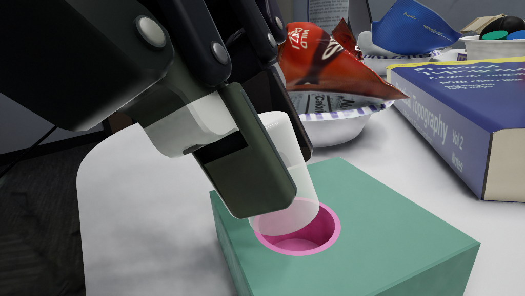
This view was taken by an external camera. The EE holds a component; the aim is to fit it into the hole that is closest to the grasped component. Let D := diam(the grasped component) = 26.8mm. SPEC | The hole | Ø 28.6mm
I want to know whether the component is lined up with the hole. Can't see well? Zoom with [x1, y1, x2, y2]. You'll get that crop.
[200, 126, 370, 296]
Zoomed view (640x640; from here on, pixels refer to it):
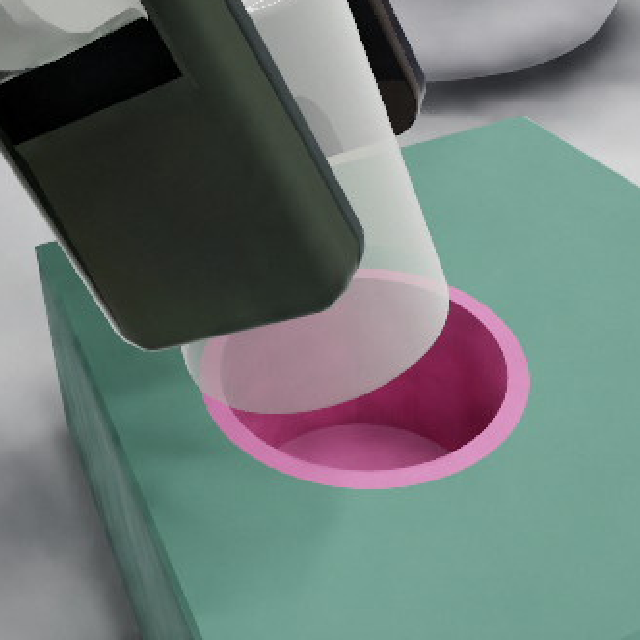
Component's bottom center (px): x=315, y=320
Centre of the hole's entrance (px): x=360, y=362
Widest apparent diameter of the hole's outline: 288 px
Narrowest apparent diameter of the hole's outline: 191 px
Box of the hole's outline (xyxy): [219, 278, 507, 469]
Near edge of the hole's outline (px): x=367, y=470
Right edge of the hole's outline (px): x=505, y=360
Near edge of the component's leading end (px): x=313, y=411
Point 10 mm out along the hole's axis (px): x=358, y=279
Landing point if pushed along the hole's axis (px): x=317, y=363
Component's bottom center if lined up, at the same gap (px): x=359, y=319
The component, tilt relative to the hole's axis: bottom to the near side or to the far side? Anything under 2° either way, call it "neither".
Near side
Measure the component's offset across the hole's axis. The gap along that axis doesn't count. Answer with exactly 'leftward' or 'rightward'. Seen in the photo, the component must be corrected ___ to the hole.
rightward
